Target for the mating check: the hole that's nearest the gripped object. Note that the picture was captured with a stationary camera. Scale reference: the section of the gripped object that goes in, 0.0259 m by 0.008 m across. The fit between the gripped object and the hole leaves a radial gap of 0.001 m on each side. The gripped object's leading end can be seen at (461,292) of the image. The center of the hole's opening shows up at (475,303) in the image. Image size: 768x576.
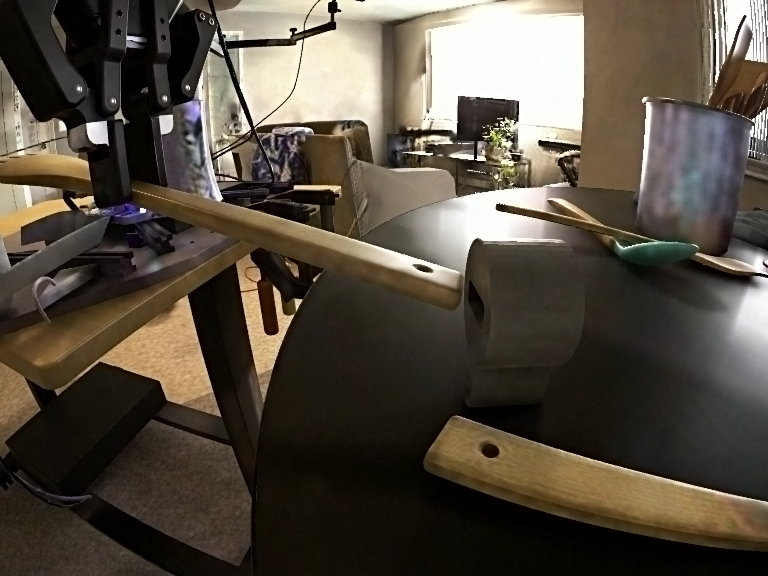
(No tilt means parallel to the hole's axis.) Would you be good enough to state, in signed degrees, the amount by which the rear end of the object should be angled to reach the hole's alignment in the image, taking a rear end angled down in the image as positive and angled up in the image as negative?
+17°
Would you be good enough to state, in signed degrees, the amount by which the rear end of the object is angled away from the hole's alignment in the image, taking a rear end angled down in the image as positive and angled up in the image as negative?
-17°
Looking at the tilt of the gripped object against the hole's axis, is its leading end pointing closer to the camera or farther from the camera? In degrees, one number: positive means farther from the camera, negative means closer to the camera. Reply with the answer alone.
-5
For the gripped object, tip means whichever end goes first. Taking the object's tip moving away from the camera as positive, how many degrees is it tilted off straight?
-5°
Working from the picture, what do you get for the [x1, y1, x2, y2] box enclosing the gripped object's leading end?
[458, 275, 465, 311]
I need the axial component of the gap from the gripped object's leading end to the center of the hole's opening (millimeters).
5 mm
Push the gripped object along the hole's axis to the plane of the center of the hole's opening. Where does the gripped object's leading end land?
(474,292)
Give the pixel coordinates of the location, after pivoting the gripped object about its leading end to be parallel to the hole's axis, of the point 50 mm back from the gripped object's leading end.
(324,292)
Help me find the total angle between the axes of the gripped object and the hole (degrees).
18°
